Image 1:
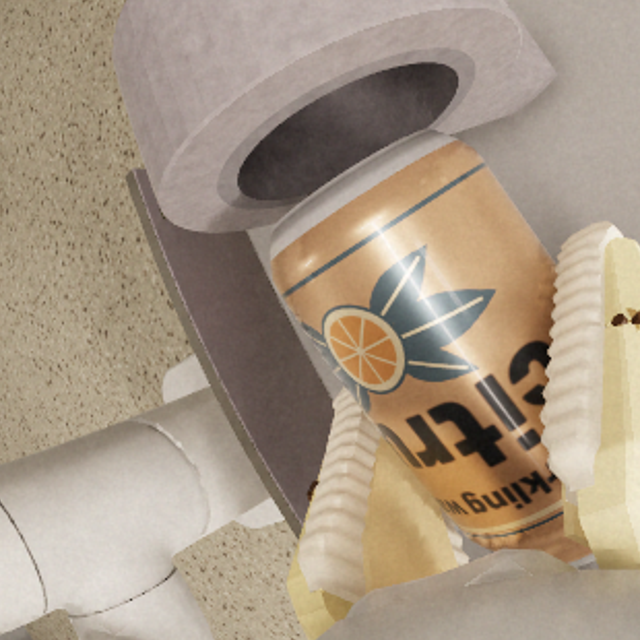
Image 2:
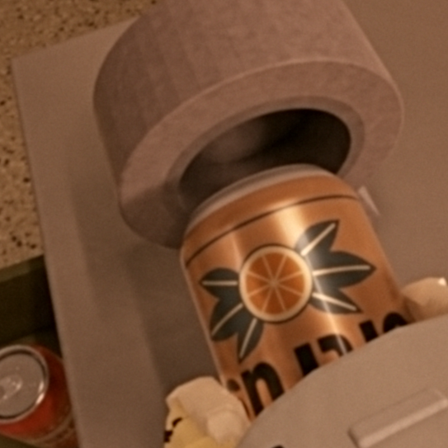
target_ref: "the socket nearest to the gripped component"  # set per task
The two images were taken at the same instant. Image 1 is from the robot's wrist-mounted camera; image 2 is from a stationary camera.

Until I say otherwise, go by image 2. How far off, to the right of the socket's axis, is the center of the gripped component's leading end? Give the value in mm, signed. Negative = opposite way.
-7.1
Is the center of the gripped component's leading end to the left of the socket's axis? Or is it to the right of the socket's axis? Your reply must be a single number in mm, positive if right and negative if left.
-7.1
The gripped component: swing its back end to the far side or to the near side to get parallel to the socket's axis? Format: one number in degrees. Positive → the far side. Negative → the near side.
-10
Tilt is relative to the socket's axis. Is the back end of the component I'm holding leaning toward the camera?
No.
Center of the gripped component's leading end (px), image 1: (351, 181)
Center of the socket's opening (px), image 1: (351, 138)
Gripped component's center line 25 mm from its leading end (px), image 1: (403, 259)
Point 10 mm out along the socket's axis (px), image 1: (368, 170)
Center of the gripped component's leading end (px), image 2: (257, 202)
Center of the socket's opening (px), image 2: (266, 172)
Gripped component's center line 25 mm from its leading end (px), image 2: (283, 266)
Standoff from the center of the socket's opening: 9.3 mm
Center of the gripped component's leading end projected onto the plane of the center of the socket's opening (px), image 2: (248, 181)
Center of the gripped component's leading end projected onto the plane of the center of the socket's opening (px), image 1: (336, 152)
